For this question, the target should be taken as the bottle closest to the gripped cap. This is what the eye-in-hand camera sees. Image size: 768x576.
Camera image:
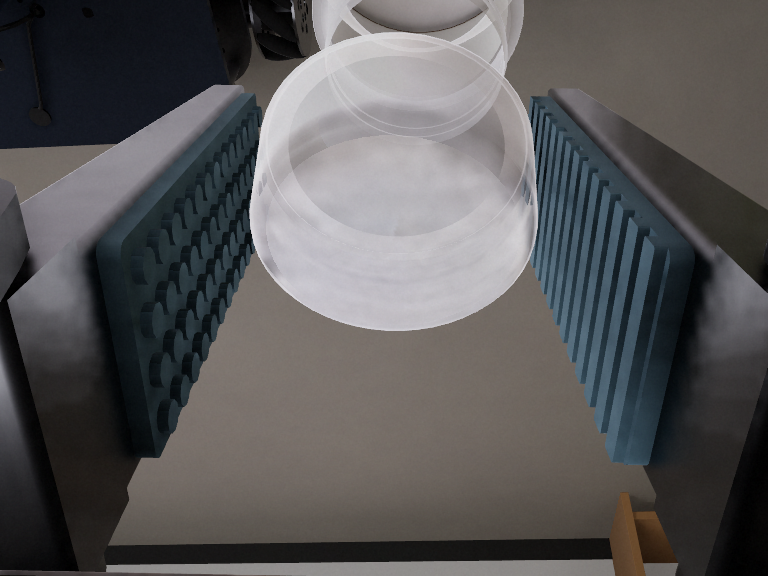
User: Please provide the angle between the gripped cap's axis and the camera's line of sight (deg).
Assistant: 35.4

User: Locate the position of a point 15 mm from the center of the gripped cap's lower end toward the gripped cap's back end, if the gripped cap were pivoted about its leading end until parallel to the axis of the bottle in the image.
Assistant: (392, 219)

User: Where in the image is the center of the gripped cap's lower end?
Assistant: (396, 156)

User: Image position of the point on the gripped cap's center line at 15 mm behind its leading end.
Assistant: (393, 217)

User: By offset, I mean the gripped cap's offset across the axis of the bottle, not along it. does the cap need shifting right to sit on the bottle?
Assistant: yes

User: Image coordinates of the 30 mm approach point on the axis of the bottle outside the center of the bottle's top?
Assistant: (413, 164)

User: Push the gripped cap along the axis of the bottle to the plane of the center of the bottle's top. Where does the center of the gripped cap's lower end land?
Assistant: (400, 65)

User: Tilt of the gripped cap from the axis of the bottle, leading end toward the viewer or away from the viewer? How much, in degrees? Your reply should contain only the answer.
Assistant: 1.4° away

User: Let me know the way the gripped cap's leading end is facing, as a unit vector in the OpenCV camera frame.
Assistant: [0.04, -0.72, 0.69]

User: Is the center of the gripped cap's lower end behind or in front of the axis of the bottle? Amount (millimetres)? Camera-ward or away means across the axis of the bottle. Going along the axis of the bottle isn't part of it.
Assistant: 0.6 mm behind
